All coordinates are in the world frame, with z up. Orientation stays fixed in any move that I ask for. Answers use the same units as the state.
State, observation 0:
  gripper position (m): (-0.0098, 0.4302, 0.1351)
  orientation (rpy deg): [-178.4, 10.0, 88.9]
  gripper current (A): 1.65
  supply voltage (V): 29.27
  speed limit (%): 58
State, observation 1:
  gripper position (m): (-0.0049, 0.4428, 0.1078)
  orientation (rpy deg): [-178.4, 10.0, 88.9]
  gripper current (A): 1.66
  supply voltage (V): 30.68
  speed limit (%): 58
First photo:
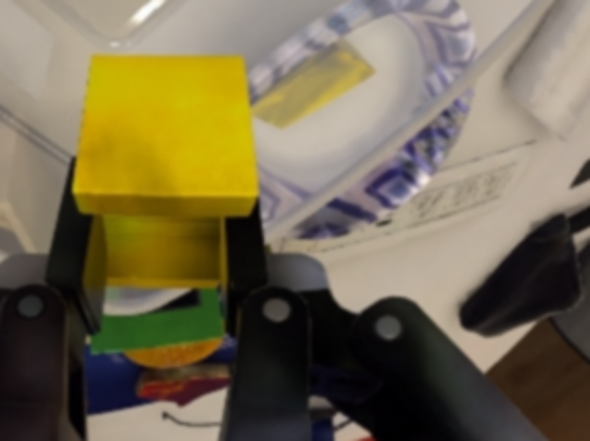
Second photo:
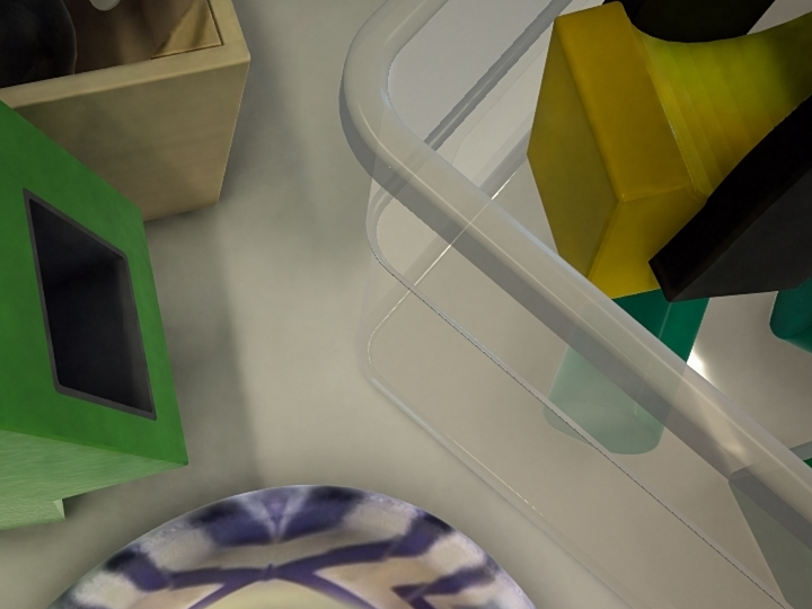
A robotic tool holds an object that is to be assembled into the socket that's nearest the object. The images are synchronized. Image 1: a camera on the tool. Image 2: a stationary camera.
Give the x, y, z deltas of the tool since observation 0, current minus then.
(0.0049, 0.0126, -0.0273)
